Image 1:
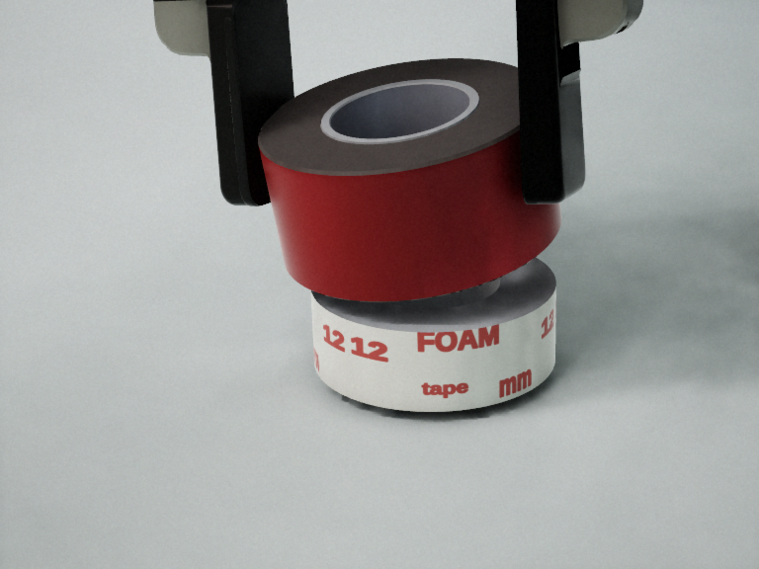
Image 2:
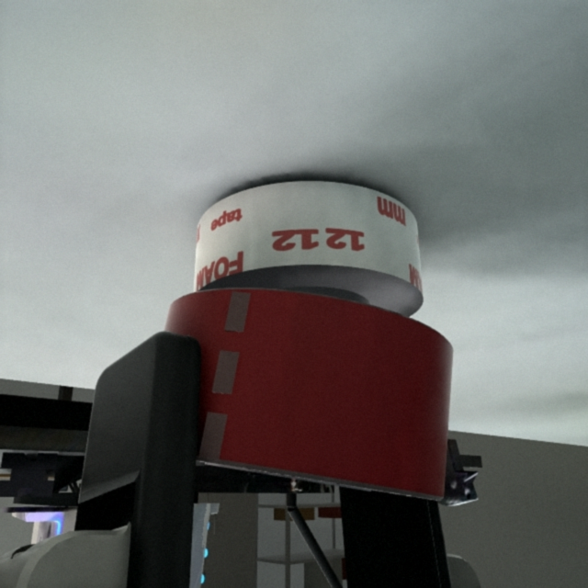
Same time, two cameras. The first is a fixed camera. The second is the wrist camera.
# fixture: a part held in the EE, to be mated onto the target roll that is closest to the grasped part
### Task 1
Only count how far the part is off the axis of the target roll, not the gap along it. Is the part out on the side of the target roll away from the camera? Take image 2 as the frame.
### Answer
No
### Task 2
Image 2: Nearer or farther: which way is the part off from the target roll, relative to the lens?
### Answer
Nearer
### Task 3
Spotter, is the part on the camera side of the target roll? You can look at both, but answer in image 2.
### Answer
Yes
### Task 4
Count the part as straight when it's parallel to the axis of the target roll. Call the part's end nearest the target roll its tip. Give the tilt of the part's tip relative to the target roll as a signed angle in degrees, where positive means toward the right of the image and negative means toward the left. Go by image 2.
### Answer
+9°
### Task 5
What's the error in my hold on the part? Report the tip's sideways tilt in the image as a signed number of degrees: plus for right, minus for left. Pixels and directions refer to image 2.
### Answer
9°
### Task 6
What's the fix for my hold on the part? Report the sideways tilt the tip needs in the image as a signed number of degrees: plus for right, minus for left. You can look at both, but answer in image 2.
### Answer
-9°
